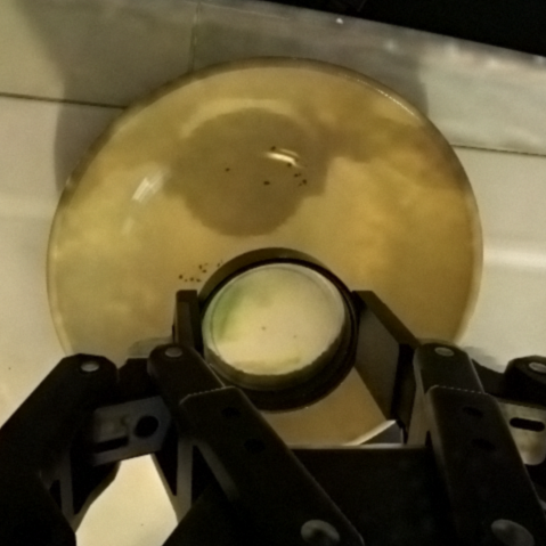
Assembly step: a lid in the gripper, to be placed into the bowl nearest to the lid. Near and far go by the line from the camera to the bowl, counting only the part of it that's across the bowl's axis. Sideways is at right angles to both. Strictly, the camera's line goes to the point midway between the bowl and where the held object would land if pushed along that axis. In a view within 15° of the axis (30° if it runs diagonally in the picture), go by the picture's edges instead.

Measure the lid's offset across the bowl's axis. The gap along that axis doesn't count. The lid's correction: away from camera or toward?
Toward the camera.
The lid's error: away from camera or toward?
Away from the camera.
